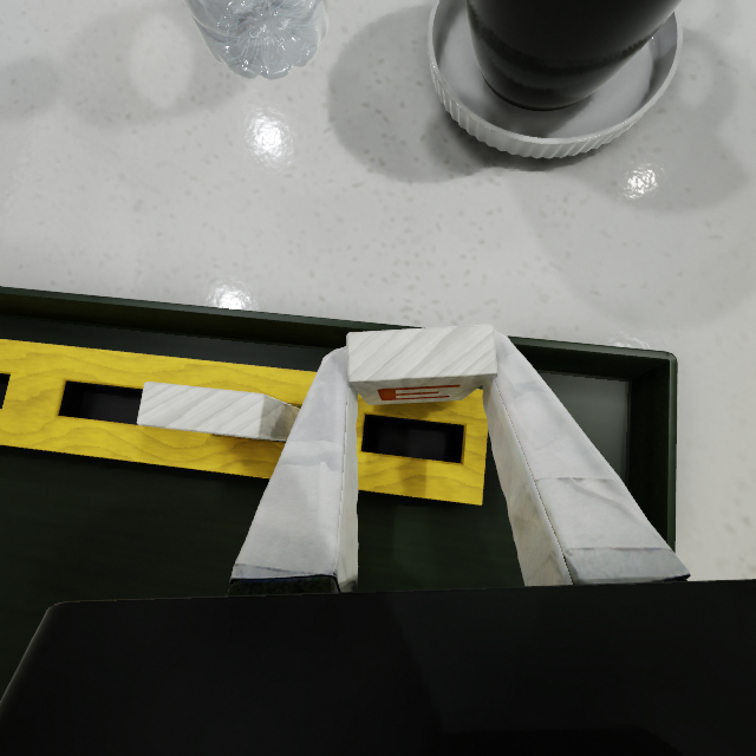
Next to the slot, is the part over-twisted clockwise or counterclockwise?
counterclockwise
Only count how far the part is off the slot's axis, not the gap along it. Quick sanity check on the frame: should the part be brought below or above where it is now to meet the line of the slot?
Below
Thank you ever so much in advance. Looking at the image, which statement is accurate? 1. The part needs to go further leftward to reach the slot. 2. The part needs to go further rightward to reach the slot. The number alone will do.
1
